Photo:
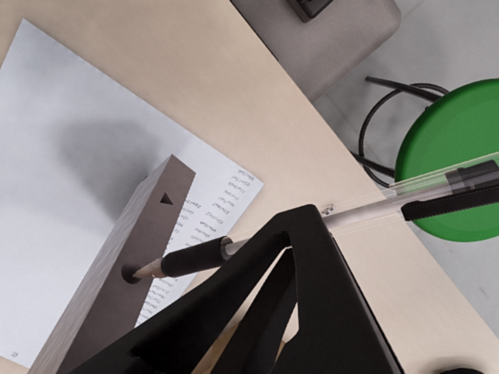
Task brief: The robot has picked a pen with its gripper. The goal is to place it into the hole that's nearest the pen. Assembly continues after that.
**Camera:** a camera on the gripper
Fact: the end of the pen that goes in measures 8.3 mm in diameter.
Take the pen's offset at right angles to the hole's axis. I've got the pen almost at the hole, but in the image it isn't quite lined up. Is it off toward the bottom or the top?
bottom
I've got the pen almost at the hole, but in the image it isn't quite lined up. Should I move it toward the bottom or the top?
top
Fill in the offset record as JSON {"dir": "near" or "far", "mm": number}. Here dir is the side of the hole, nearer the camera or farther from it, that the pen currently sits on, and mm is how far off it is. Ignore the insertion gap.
{"dir": "near", "mm": 7.5}
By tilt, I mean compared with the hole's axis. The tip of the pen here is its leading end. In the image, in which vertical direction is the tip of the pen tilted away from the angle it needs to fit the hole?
Up
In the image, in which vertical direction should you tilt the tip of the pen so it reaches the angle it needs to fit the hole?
Down
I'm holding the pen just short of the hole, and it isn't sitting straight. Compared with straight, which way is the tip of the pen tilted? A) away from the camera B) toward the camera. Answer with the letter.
B
